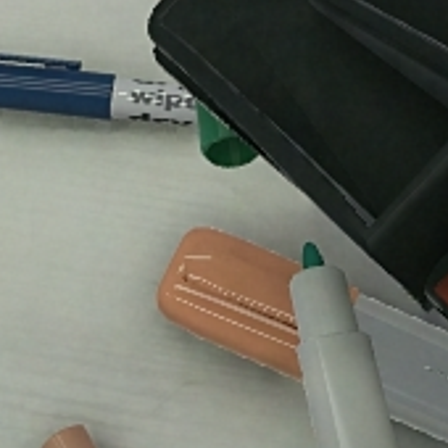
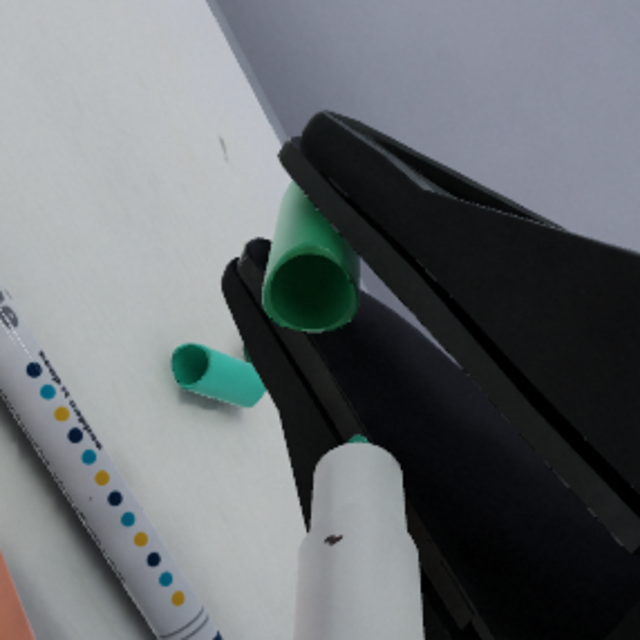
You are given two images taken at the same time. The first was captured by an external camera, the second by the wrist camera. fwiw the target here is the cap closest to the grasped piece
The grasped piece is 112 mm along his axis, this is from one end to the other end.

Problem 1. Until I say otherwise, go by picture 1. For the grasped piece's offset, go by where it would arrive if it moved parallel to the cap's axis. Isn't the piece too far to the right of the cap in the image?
Yes
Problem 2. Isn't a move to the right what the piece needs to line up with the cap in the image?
No
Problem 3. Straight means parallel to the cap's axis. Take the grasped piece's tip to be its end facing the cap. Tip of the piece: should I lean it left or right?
Right.
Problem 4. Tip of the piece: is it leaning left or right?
Left.
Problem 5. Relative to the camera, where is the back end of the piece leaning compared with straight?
Away from the camera
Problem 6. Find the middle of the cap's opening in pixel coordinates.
x=233, y=151
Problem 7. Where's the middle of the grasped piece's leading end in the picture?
x=308, y=242
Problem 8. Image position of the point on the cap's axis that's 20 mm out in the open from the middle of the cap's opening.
x=246, y=252
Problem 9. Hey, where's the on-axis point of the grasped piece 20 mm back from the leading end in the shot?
x=333, y=353
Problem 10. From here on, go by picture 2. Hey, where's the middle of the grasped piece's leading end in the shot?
x=357, y=438
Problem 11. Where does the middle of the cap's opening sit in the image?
x=310, y=292
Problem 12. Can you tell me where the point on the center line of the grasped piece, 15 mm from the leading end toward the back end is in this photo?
x=358, y=528
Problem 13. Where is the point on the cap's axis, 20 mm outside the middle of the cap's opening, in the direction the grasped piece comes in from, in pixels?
x=302, y=370
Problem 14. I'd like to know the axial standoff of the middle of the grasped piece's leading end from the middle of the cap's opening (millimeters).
19.4 mm
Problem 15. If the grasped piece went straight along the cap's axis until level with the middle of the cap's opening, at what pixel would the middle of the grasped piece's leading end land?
x=358, y=356
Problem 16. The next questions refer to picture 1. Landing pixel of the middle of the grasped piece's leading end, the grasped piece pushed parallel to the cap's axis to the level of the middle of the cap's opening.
x=293, y=144
